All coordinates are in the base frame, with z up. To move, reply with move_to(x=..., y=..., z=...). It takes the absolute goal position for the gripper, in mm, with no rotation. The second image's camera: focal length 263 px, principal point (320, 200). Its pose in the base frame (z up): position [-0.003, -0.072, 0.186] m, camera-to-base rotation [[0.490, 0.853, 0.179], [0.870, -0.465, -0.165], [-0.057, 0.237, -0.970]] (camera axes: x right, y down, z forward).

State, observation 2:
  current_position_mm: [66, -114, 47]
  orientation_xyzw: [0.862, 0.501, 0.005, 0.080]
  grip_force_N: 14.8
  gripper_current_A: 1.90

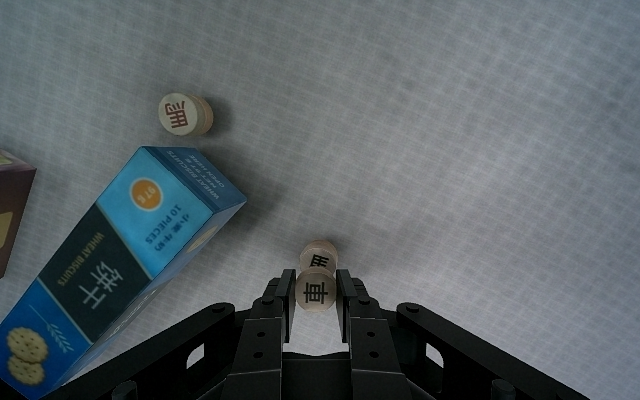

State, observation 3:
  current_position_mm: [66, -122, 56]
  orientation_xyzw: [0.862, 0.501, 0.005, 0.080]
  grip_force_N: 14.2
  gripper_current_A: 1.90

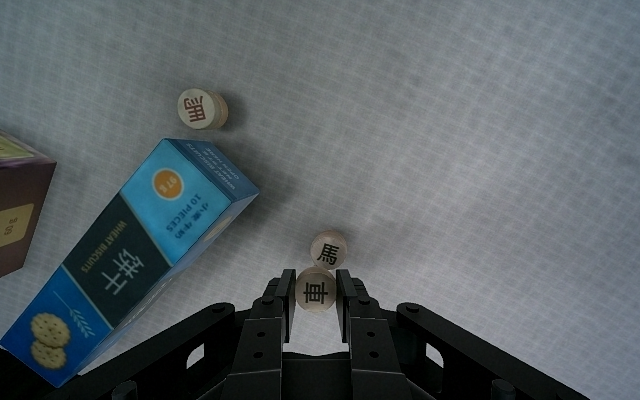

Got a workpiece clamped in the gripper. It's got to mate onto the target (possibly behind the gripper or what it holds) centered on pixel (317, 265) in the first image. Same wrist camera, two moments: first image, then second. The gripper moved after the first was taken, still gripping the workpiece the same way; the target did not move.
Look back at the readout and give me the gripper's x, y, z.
[66, -122, 56]
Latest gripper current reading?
1.90 A
